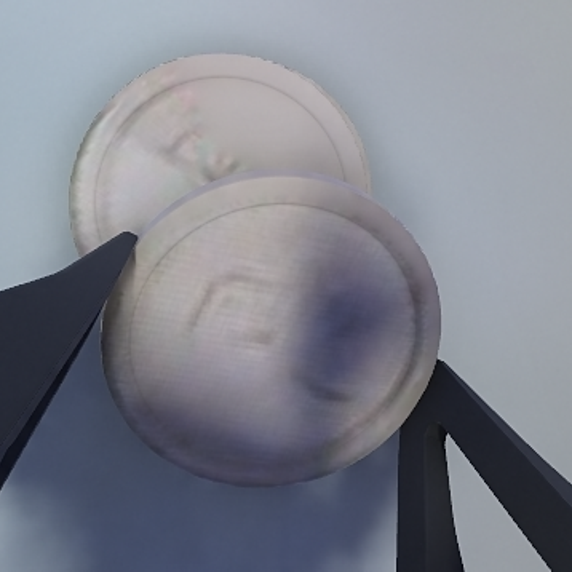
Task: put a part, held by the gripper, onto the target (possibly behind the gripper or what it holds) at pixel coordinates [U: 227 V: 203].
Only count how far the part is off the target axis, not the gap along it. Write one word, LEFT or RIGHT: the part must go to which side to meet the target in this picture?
LEFT
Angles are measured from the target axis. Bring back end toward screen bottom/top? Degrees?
Toward screen top, 9°
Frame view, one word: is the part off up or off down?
down
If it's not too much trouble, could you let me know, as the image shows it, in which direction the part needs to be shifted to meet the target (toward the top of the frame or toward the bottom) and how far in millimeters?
Toward the top of the frame, 29.2 mm
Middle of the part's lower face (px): (274,325)
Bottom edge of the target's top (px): (228,349)
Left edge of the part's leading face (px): (107,331)
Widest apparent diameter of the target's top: 301 px
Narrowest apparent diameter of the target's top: 295 px
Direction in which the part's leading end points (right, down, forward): [-0.13, -0.23, 0.97]
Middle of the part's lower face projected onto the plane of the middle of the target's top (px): (266,309)
